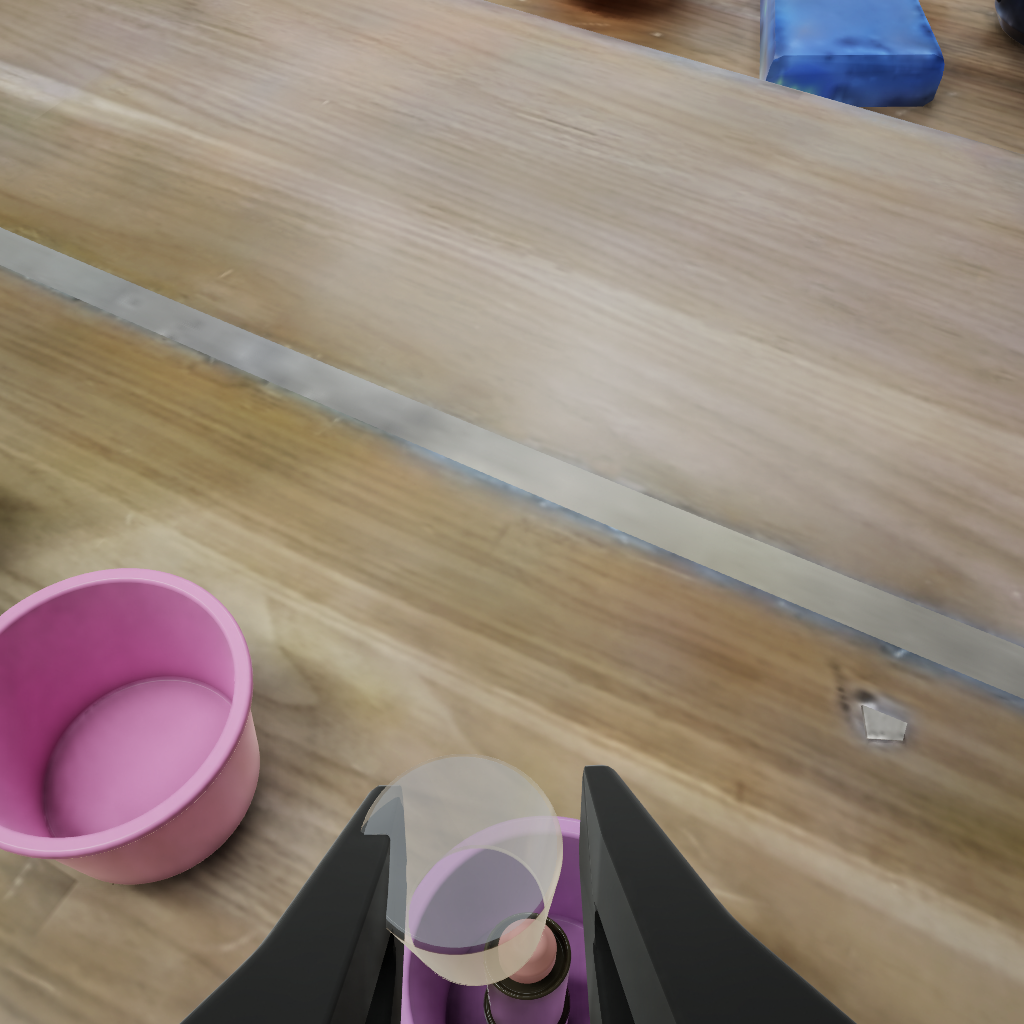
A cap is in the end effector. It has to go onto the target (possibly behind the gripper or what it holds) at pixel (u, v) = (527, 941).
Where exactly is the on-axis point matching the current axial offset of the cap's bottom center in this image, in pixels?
(530, 888)

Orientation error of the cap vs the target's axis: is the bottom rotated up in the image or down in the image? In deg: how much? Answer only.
9 deg up

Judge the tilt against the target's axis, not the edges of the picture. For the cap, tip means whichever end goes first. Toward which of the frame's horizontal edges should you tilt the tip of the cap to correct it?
Toward the bottom edge

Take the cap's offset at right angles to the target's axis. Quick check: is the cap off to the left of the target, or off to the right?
It's off to the left.

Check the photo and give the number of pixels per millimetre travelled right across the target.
5.7

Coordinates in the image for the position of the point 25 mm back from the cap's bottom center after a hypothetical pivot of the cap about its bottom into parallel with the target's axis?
(472, 861)

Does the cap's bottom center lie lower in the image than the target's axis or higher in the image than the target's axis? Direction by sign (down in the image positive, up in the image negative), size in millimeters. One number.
4

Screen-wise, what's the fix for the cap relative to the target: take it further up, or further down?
Take it further up on the screen.

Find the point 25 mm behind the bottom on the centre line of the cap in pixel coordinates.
(474, 892)

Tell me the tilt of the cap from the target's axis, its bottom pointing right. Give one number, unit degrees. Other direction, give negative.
-1

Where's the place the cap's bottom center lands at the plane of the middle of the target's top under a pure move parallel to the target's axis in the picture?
(481, 964)

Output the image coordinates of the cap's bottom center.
(476, 914)
